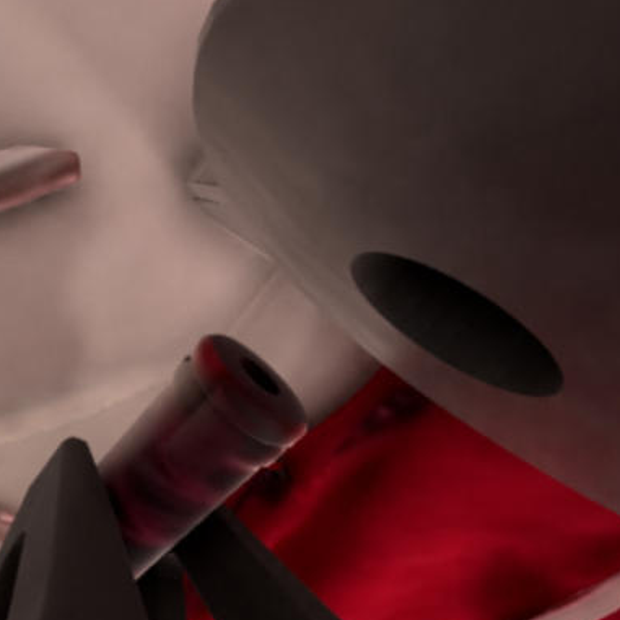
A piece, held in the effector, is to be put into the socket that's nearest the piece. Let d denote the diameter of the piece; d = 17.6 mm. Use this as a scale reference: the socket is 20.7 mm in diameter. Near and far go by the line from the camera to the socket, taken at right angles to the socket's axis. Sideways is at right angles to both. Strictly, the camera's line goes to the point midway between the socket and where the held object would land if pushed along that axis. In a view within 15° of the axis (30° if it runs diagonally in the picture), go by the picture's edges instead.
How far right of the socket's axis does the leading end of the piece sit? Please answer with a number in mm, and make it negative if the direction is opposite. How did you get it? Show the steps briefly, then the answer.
Leading end at (259, 375), socket at (436, 322)
Gap along the axis ≈ 16.3 mm
Pushed straight in, it lands at (349, 281)
Its miss has a component of 90.9 px left
Scale that way ≈ 9.49 px/mm
Offset = 90.9 / 9.49 = 9.6 mm
Answer: -9.6

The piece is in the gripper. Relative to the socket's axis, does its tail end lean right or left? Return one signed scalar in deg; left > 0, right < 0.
2

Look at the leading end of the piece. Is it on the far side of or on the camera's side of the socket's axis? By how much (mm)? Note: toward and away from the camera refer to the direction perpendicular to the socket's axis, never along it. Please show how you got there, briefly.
Leading end at (259, 375), socket at (436, 322)
Gap along the axis ≈ 16.3 mm
Pushed straight in, it lands at (349, 281)
Its miss has a component of 18.4 px away from the camera
Scale that way ≈ 2.97 px/mm
Offset = 18.4 / 2.97 = 6.2 mm
Answer: far side, 6.2 mm

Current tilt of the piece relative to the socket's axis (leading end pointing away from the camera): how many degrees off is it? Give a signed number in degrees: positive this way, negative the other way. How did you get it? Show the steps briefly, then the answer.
If it were straight, the piece would be seen about 92° from end-on
It's seen about 106° from end-on
Its tail end leans 106 - 92 = 14° away from the camera, so its leading end points towards the camera
Answer: -14

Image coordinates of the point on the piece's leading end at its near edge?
(237, 385)

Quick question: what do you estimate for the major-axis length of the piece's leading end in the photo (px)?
141 px

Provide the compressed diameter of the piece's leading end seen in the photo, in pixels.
38 px

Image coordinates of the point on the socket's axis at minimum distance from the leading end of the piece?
(321, 436)
